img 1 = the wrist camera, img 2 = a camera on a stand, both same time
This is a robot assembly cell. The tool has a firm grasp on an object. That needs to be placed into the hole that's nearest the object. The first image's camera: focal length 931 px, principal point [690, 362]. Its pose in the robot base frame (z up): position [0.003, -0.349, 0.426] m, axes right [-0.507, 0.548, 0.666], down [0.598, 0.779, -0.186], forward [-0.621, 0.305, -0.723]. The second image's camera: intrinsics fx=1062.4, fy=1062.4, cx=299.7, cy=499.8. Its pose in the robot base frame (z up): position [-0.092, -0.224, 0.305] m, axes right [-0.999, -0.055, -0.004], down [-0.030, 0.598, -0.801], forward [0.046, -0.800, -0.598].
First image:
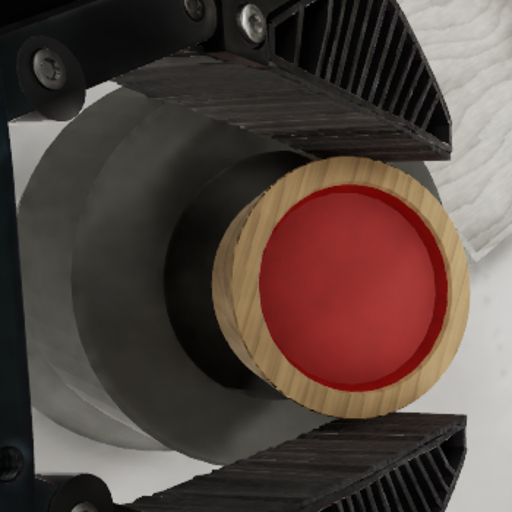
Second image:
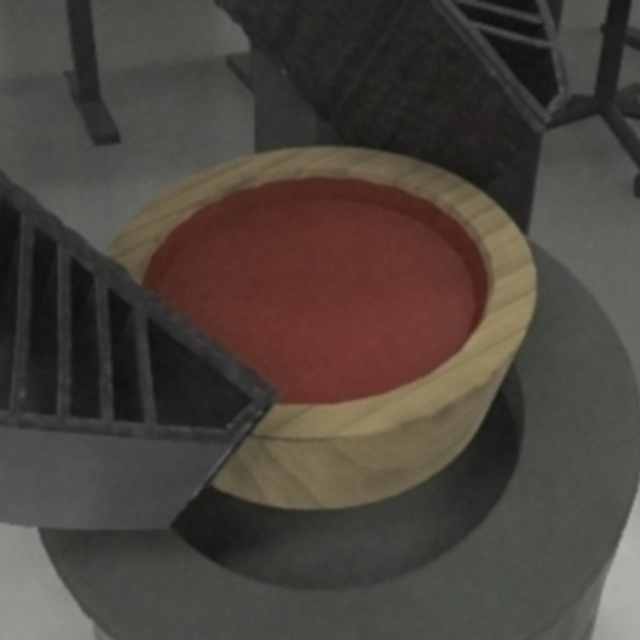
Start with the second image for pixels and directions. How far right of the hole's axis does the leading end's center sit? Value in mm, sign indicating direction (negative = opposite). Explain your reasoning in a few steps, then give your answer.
Leading end at [318, 376], hole at [326, 411]
Gap along the axis ≈ 9.6 mm
Pushed straight in, it lands at [324, 416]
Its miss has a component of 3.6 px left
Scale that way ≈ 7.25 px/mm
Offset = 3.6 / 7.25 = 0.5 mm
So: -0.5
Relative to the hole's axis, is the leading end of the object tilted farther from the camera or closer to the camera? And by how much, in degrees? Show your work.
If it were straight, the object would be seen about 36° from end-on
It's seen about 45° from end-on
Its rear end leans 45 - 36 = 9° farther from the camera, so its leading end points closer to the camera
So: Closer, 9°
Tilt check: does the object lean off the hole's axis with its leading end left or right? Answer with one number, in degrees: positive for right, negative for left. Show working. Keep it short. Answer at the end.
Leading end at [318, 376]
10 mm back along its center line: [315, 318]
If it were straight, that would be at [311, 328]
The difference has a component of 5.1 px right
At about 8.18 px/mm, that's 5.1 / 8.18 = 0.6 mm
Its rear end leans asin(0.6 / 10) = 3° that way, so its leading end points left
So: -3
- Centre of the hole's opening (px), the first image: [294, 278]
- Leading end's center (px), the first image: [319, 289]
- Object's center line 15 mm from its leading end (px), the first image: [358, 289]
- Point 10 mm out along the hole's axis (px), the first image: [320, 285]
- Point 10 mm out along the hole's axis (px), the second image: [321, 369]
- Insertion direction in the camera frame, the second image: [0.10, 0.48, 0.87]
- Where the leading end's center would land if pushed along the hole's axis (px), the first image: [294, 282]
